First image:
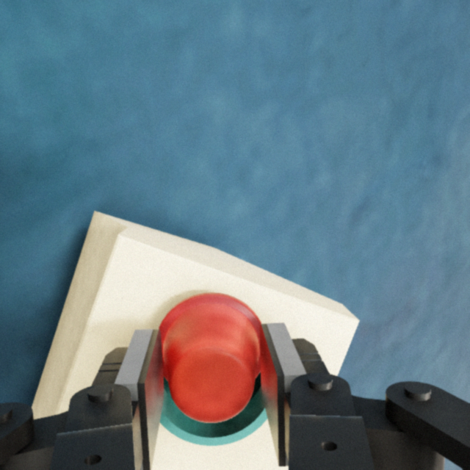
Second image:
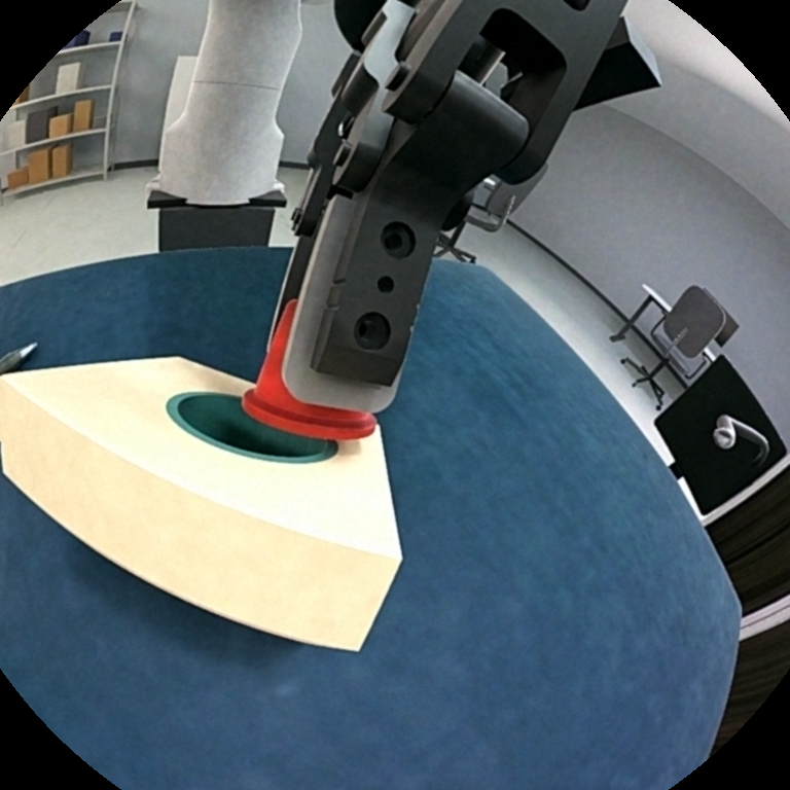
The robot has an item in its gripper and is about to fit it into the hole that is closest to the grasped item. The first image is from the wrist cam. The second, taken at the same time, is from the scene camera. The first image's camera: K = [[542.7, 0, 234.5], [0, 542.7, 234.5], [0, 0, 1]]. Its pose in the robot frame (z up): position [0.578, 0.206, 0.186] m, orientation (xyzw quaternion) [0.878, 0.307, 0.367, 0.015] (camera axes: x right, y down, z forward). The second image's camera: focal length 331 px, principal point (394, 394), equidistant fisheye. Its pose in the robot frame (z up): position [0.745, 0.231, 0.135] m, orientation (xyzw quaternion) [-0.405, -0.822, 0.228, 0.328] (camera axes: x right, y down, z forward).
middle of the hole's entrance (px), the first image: (213, 380)
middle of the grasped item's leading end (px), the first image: (211, 345)
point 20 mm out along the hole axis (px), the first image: (214, 408)
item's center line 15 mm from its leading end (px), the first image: (211, 366)
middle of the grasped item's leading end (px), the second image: (308, 414)
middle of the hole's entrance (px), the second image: (253, 421)
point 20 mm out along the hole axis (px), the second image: (276, 340)
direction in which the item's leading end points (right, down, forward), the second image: [-0.25, 0.96, 0.14]
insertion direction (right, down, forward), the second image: [-0.32, 0.94, 0.10]
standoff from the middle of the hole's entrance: 5 mm
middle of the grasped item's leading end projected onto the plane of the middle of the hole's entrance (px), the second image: (303, 432)
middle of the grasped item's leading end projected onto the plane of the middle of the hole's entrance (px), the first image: (211, 340)
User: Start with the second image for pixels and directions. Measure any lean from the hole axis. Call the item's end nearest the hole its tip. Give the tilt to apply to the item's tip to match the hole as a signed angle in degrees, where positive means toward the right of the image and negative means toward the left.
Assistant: -5.0°
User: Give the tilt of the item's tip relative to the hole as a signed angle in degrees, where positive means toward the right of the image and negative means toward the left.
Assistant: +5.0°
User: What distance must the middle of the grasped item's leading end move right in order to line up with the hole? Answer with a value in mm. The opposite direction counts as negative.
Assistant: -13
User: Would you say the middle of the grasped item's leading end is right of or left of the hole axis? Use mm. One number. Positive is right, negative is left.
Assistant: +13
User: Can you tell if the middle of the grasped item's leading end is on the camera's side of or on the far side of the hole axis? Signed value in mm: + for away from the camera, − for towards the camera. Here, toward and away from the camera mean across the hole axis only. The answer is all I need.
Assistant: +3
